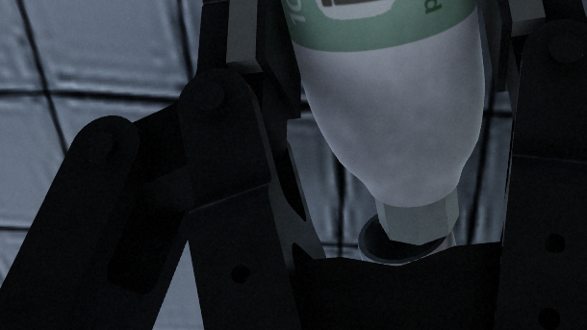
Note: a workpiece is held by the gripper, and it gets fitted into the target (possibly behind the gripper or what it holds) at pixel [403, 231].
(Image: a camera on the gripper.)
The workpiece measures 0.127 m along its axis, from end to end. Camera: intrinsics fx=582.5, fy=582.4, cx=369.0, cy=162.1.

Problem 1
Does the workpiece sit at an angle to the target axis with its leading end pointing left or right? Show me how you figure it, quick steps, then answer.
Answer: Leading end at (419, 218)
50 mm back along its center line: (387, 30)
If it were straight, that would be at (365, 33)
The difference has a component of 21.1 px right
At about 4.85 px/mm, that's 21.1 / 4.85 = 4.4 mm
Its rear end leans asin(4.4 / 50) = 5° that way, so its leading end points left
Final answer: Left
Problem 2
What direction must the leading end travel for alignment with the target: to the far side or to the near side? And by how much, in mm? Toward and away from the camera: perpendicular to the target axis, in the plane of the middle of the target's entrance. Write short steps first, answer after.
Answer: Leading end at (419, 218), target at (403, 231)
Gap along the axis ≈ 5.1 mm
Pushed straight in, it lands at (423, 234)
Its miss has a component of 7.9 px to the near side
Scale that way ≈ 2.41 px/mm
Offset = 7.9 / 2.41 = 3.3 mm
Final answer: Far side, 3.3 mm
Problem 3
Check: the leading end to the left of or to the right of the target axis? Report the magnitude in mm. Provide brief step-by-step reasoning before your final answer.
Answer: Leading end at (419, 218), target at (403, 231)
Gap along the axis ≈ 5.1 mm
Pushed straight in, it lands at (423, 234)
Its miss has a component of 18.6 px right
Scale that way ≈ 3.87 px/mm
Offset = 18.6 / 3.87 = 4.8 mm
Final answer: Right, 4.8 mm
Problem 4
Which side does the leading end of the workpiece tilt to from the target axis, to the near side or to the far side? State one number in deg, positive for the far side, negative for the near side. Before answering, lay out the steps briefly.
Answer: If it were straight, the workpiece would be seen about 53° from end-on
It's seen about 51° from end-on
Its rear end leans 53 - 51 = 2° to the near side, so its leading end points to the far side
Final answer: 2
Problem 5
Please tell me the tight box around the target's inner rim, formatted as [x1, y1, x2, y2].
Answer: [364, 206, 443, 260]
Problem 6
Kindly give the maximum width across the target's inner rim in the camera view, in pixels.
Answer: 82 px
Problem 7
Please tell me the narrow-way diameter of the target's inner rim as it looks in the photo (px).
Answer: 51 px
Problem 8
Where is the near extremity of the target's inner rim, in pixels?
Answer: (410, 258)
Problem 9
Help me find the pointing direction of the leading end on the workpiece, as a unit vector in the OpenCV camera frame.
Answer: [0.18, 0.83, 0.54]
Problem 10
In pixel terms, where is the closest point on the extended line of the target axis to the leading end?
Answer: (398, 216)
